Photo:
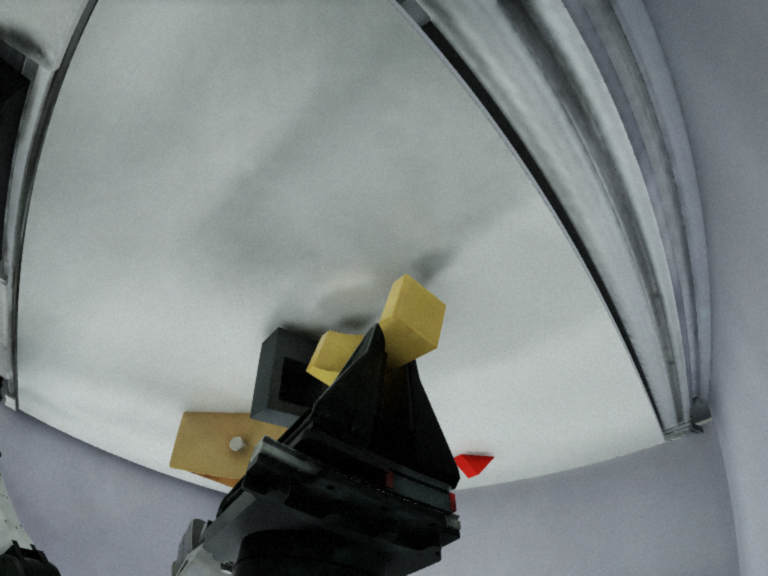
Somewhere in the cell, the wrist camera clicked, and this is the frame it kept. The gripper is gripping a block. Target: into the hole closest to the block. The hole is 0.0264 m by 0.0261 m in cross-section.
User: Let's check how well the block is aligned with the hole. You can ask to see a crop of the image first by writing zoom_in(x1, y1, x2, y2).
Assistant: zoom_in(250, 260, 460, 470)
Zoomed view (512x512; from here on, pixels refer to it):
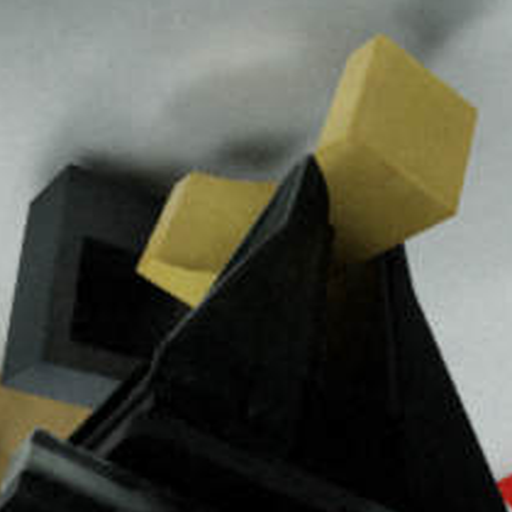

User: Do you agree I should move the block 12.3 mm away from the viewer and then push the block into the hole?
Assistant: No. That move goes the wrong way. Twist the block 17 deg anticlockwise, as seen from its back end. Shift the block 12.3 mm toward the viewer. Then push it straight in.

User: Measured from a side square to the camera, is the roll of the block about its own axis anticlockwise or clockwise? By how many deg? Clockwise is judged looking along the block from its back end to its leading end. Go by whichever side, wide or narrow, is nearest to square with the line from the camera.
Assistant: Anticlockwise, 31 deg
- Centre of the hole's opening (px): (126, 301)
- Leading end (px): (199, 255)
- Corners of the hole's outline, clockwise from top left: (83, 234), (179, 266), (171, 367), (69, 340)
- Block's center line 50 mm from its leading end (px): (331, 175)
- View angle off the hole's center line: 32 deg
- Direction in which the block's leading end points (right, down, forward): [-0.59, 0.44, 0.67]
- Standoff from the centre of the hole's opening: 17.2 mm
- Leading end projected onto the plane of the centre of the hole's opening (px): (163, 279)
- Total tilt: 2 deg
